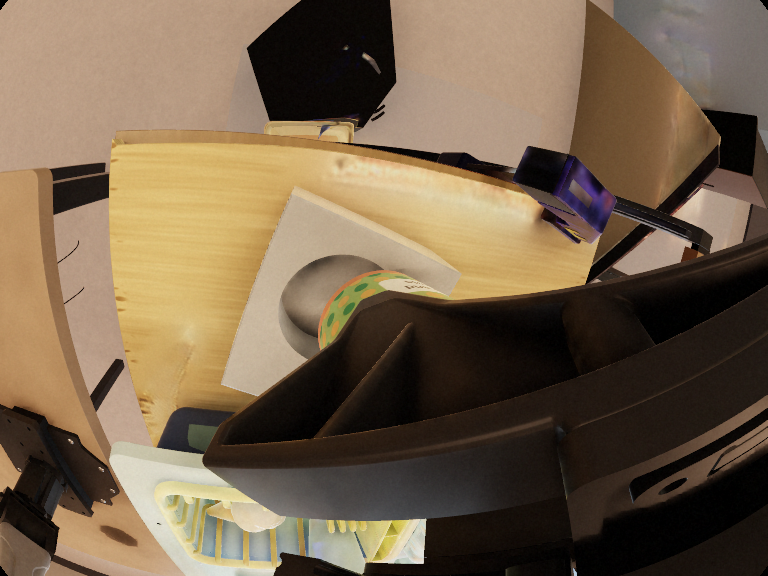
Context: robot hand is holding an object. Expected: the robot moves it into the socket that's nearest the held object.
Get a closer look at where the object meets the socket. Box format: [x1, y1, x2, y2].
[200, 170, 510, 480]
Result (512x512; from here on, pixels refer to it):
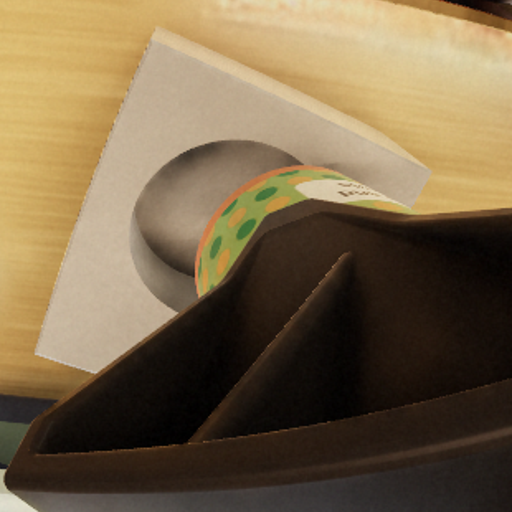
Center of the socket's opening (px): (232, 239)
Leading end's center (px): (295, 264)
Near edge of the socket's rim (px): (198, 145)
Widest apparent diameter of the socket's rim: 204 px
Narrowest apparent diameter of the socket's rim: 181 px
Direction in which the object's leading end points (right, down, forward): [-0.35, -0.26, 0.90]
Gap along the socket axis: 12.0 mm
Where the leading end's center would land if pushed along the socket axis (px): (287, 246)
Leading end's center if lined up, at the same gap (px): (237, 257)

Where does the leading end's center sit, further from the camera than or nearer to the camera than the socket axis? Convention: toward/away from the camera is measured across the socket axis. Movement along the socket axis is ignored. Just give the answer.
Further

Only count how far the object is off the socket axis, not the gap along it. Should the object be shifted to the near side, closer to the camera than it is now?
Yes
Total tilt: 9.4°
